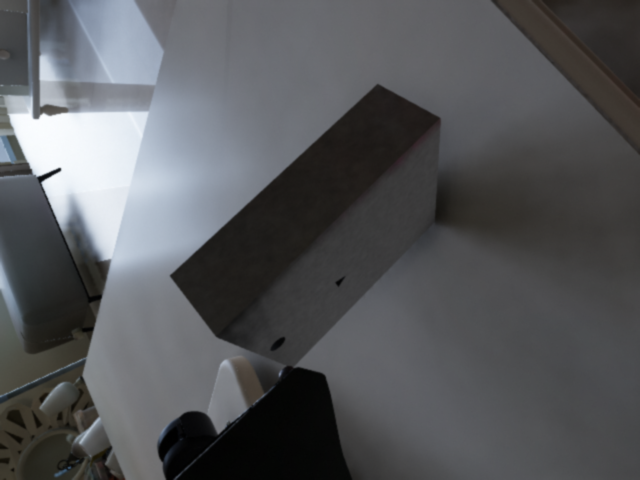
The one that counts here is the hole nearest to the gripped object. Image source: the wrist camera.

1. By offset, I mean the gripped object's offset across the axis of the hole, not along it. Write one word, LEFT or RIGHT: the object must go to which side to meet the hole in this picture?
RIGHT

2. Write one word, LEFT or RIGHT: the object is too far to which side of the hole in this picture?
LEFT

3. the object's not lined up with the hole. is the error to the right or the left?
to the left

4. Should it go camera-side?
No.

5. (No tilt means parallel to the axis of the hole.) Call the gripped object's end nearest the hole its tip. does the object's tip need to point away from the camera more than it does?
yes

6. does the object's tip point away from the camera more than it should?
no
